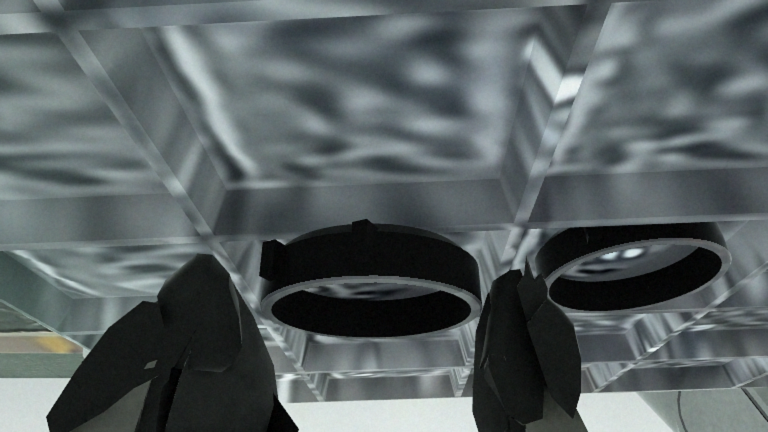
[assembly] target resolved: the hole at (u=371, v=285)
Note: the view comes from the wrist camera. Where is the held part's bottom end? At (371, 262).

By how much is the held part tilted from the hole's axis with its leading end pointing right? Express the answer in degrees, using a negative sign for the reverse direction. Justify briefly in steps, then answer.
Leading end at (371, 262)
10 mm back along its center line: (371, 305)
If it were straight, that would be at (372, 304)
The difference has a component of 0.8 px left
At about 4.63 px/mm, that's 0.8 / 4.63 = 0.2 mm
Its rear end leans asin(0.2 / 10) = 1° that way, so its leading end points right
Answer: 1
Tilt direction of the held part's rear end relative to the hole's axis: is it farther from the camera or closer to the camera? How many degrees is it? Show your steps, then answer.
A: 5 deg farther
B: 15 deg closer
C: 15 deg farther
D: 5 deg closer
Leading end at (371, 262)
10 mm back along its center line: (371, 305)
If it were straight, that would be at (372, 304)
The difference has a component of 1.5 px farther from the camera
At about 1.72 px/mm, that's 1.5 / 1.72 = 0.9 mm
Its rear end leans asin(0.9 / 10) = 5° that way, so its leading end points closer to the camera
Answer: A
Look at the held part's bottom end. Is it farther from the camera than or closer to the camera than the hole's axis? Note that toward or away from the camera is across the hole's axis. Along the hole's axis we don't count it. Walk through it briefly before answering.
Leading end at (371, 262), hole at (371, 285)
Gap along the axis ≈ 5.1 mm
Pushed straight in, it lands at (371, 242)
Its miss has a component of 42.2 px closer to the camera
Scale that way ≈ 1.74 px/mm
Offset = 42.2 / 1.74 = 24.3 mm
Answer: closer
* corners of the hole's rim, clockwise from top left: (218, 241), (511, 229), (482, 316), (273, 323)
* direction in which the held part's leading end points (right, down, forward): [0.00, -0.90, 0.44]
